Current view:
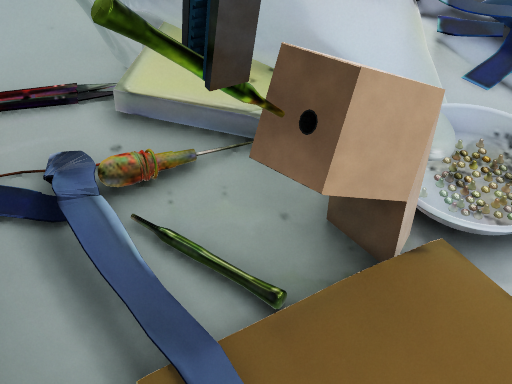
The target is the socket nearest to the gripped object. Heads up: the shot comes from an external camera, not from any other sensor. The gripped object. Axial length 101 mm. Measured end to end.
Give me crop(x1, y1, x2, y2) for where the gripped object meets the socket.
crop(210, 60, 340, 190)
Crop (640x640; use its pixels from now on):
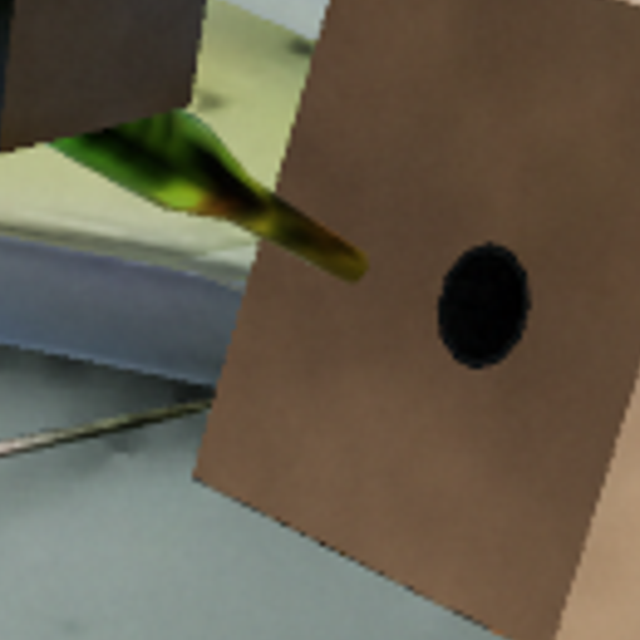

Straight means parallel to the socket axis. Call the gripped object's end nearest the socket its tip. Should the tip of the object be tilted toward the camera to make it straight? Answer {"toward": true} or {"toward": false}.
{"toward": true}

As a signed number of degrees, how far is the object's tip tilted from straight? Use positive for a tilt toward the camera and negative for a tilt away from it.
-7°

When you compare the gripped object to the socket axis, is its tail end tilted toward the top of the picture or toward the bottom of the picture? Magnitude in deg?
13° up

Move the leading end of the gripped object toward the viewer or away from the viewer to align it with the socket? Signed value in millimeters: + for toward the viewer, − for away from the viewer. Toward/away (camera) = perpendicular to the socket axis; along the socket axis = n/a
+2.4

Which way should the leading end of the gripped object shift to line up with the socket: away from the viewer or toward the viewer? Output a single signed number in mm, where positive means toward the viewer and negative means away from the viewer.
+2.4

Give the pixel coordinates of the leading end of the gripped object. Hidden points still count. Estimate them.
(353, 266)

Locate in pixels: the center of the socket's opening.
(483, 306)

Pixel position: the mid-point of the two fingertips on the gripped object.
(24, 47)

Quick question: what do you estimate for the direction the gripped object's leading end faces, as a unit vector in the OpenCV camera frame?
[0.59, 0.25, 0.77]

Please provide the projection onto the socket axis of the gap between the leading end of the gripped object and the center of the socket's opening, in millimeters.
14.2

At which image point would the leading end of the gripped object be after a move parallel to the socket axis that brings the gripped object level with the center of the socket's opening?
(466, 287)

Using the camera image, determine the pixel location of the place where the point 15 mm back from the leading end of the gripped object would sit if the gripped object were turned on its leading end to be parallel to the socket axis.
(225, 243)
